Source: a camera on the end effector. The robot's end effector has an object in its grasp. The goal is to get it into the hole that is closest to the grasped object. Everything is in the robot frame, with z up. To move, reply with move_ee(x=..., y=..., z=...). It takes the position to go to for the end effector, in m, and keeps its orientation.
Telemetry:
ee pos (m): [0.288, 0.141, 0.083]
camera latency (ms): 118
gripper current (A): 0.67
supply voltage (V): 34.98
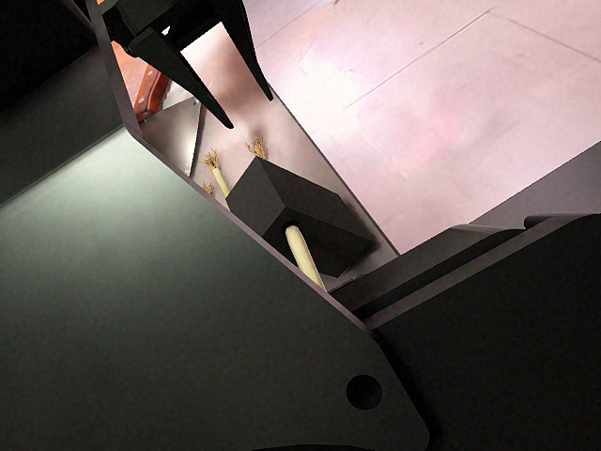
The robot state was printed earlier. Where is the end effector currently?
[0.288, 0.141, 0.083]
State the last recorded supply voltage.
34.98 V
